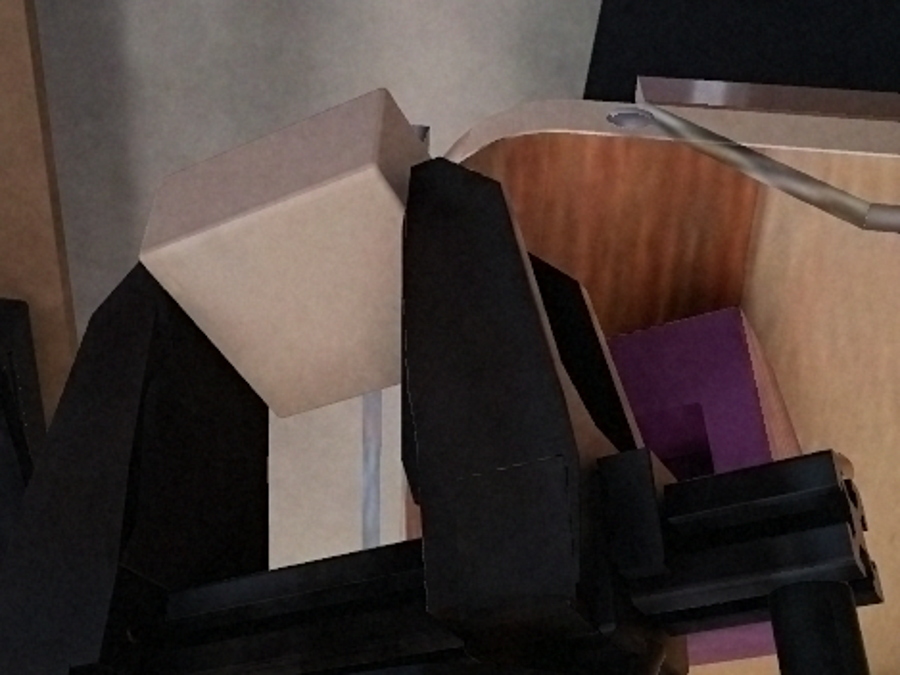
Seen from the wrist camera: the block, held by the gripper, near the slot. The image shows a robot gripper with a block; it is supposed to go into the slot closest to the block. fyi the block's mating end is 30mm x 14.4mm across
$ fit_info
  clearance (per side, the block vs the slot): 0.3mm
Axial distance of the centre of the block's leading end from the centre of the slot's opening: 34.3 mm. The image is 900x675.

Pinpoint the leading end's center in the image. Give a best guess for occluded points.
x=391, y=347

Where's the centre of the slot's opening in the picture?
x=596, y=478

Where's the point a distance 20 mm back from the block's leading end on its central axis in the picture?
x=307, y=238

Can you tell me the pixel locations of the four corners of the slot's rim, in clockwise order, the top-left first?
x=483, y=449, x=701, y=401, x=722, y=509, x=494, y=552

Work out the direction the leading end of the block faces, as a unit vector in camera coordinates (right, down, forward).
[0.52, 0.62, 0.58]

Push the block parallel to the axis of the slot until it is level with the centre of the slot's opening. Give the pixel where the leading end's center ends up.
x=493, y=438

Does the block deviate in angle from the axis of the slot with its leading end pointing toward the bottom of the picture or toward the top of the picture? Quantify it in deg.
17 degrees down

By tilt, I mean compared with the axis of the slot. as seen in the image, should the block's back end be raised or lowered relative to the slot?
it should be lowered.

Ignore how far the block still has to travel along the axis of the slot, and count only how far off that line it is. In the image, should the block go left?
No

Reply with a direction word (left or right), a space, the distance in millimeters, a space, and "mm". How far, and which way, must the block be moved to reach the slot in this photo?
right 14 mm

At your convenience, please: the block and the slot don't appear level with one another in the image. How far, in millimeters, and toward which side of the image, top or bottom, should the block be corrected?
Toward the bottom, 8 mm

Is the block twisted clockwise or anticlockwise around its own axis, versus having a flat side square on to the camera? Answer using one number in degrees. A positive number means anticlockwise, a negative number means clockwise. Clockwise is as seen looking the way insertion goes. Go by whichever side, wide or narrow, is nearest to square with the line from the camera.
-30

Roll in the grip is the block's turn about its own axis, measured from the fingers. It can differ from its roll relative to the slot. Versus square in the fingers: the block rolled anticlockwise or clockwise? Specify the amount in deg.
1 degree anticlockwise

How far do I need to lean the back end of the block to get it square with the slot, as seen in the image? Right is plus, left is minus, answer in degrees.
4°

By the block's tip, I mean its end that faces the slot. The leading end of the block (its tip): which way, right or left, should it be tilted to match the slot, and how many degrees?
Left, 4°
